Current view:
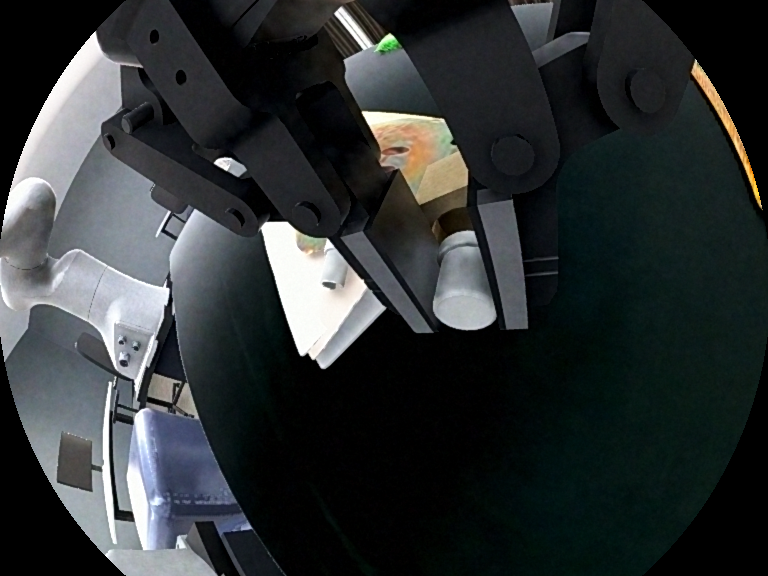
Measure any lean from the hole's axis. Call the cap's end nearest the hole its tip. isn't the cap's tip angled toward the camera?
no
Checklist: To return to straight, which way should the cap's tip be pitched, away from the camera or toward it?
The tip should be pitched 2° toward the camera.
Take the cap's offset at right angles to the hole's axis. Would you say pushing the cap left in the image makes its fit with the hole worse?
No
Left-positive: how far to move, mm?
0.8 mm
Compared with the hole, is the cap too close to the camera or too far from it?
Too far
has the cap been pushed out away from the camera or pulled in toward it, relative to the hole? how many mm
pushed out away from the camera, 2.8 mm
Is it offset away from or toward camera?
Away
